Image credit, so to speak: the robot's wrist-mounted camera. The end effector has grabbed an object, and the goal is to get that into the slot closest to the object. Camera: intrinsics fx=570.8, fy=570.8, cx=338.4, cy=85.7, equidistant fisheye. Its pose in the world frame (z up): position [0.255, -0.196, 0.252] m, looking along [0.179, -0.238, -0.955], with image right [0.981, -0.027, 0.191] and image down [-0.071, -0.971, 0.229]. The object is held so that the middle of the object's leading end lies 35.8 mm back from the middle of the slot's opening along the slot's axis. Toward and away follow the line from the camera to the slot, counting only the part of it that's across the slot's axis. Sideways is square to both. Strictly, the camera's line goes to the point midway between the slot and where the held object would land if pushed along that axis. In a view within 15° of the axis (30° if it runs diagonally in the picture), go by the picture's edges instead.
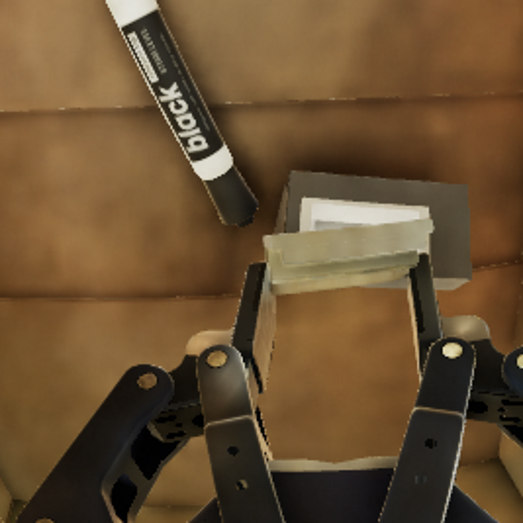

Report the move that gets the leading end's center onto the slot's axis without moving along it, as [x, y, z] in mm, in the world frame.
[20.3, 12.4, -11.7]
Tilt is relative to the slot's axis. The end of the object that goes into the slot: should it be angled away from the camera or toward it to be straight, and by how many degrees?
Toward the camera, 11.6°
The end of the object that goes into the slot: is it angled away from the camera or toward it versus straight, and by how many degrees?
Away from the camera, 11.6°
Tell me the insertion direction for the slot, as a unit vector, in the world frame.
[0.00, -0.69, -0.73]
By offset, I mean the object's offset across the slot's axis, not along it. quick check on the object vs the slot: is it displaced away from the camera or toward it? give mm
toward the camera, 25.9 mm
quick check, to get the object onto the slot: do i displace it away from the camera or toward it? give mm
away from the camera, 25.9 mm
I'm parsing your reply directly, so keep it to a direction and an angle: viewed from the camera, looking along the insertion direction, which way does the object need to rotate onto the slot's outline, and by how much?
clockwise 11.0°
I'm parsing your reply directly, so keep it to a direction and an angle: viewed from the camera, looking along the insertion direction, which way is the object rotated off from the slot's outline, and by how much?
counterclockwise 11.0°
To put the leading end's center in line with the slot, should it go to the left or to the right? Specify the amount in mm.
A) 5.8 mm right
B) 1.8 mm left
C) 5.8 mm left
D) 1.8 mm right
A
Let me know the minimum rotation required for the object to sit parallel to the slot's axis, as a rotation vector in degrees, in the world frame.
[-15, -1, 1]
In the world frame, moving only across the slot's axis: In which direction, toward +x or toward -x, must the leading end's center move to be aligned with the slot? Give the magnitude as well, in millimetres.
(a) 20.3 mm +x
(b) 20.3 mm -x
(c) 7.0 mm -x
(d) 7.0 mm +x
a
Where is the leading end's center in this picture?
(331, 259)
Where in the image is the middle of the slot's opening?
(365, 231)
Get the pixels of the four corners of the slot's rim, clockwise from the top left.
(312, 202), (419, 210), (419, 259), (308, 252)
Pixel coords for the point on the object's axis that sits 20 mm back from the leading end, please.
(342, 261)
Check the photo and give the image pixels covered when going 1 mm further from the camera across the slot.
2.4
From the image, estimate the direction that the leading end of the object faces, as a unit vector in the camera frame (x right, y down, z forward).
[-0.17, 0.26, 0.95]
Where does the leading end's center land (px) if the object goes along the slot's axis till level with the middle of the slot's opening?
(321, 279)
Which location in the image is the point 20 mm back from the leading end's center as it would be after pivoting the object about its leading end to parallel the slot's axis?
(339, 244)
